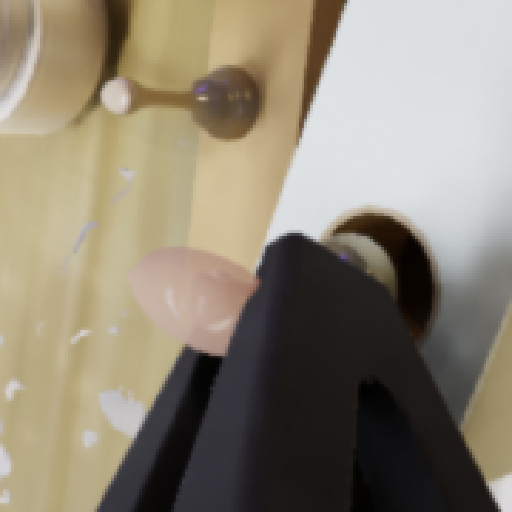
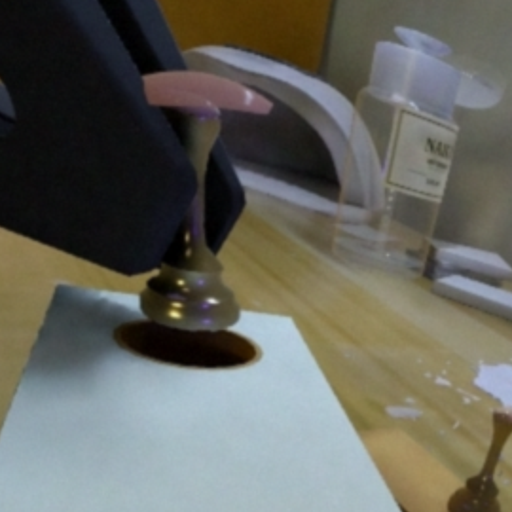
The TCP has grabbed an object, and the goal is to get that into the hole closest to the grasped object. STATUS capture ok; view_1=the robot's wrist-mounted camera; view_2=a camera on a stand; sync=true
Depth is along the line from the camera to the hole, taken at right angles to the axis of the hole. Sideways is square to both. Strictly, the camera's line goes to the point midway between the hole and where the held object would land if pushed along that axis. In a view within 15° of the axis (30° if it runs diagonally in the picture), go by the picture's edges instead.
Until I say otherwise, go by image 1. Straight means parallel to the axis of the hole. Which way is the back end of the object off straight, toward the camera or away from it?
Toward the camera, by 4°.
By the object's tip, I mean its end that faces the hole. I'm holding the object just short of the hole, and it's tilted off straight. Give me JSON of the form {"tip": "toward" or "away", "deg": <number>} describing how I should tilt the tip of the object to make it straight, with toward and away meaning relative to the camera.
{"tip": "toward", "deg": 4}
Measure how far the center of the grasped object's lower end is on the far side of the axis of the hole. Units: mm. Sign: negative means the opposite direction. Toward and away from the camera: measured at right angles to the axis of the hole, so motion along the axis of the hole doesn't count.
-0.4
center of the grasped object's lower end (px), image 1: x=353, y=287
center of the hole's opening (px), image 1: x=372, y=286
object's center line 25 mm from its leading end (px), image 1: x=196, y=303
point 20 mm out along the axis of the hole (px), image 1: x=247, y=299
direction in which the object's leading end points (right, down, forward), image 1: [0.60, 0.02, 0.80]
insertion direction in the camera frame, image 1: [0.64, 0.01, 0.77]
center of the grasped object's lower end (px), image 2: x=191, y=314
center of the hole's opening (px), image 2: x=192, y=342
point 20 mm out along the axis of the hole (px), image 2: x=202, y=179
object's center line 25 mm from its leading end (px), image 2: x=192, y=86
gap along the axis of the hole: 3.9 mm
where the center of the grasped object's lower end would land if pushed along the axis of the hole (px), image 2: x=189, y=343
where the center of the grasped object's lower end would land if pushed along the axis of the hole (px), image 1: x=375, y=285
